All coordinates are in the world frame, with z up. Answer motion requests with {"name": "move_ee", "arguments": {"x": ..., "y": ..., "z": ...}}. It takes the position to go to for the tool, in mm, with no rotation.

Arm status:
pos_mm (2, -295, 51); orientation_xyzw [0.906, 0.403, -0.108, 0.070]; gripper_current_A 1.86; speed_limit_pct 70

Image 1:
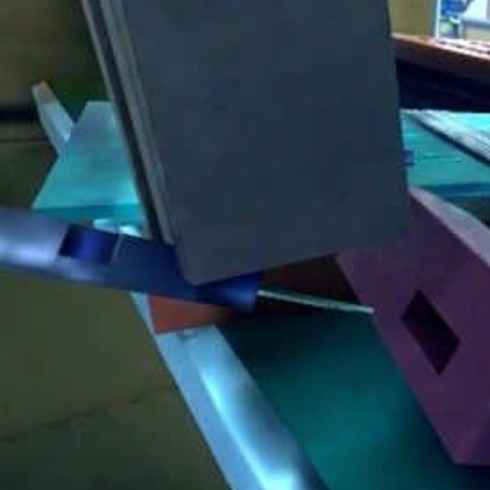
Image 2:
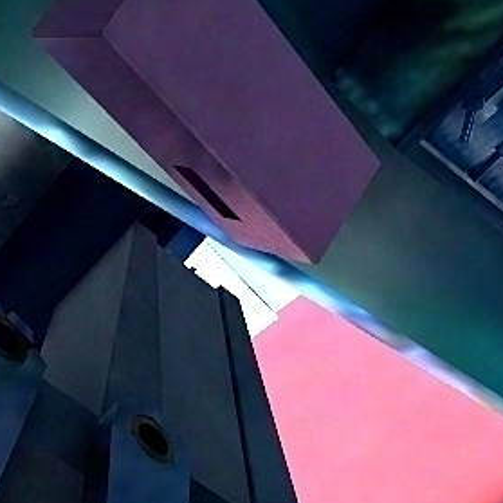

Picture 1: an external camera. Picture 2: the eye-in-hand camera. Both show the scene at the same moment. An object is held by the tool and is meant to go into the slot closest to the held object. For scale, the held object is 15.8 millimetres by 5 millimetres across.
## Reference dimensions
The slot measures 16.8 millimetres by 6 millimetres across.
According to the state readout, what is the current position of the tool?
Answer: (2, -295, 51)
